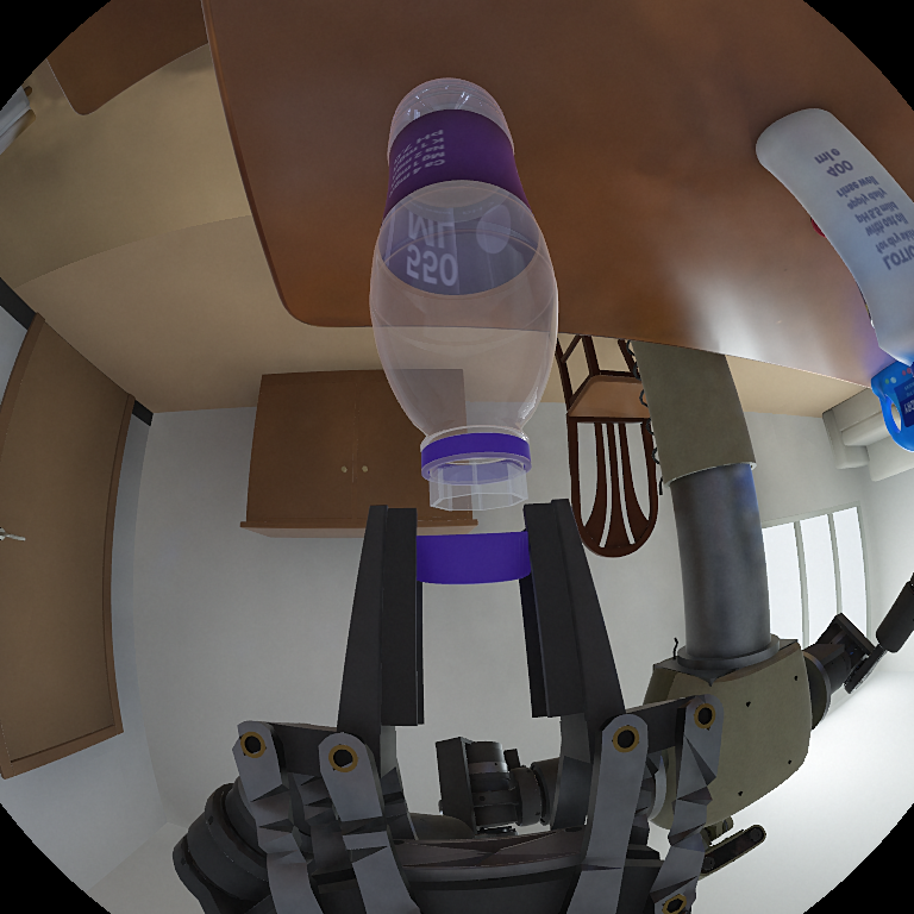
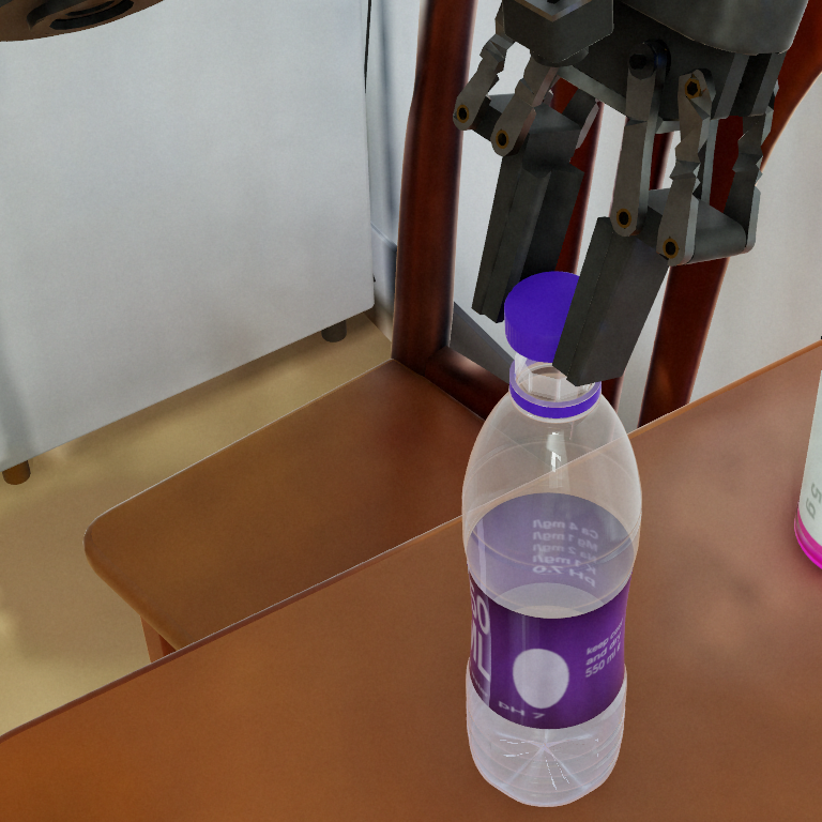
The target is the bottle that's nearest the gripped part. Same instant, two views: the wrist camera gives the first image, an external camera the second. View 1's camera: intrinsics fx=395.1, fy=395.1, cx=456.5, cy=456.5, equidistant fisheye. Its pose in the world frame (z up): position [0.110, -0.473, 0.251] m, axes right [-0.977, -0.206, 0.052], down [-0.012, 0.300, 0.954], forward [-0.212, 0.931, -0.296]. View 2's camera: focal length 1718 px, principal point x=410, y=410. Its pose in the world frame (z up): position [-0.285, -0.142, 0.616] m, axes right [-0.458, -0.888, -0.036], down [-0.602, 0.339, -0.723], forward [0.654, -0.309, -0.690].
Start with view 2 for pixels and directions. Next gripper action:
Tilt the gripped part's back end 5° right and 3° away from the camera, pivoting on its leading end. Shift the gripped part 3 mm towards the camera. Then guide it straight on.
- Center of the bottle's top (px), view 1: x=478, y=502
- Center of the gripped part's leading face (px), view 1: x=470, y=534
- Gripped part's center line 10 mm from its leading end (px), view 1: x=471, y=570
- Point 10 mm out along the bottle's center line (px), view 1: x=481, y=538
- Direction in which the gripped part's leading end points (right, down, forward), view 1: [-0.03, -0.98, 0.20]
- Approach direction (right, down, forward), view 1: [-0.05, -0.95, 0.30]
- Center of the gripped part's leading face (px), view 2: x=554, y=328
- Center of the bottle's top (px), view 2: x=556, y=354
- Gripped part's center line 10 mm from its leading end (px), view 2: x=552, y=306
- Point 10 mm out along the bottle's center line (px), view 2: x=556, y=331
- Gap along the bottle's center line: 9 mm
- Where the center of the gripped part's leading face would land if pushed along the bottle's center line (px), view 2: x=553, y=348
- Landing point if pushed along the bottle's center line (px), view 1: x=468, y=502

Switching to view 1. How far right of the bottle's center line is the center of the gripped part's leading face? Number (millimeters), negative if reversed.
-3

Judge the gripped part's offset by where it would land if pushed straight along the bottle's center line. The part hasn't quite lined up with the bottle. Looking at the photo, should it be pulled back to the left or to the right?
It should be pulled back to the right.
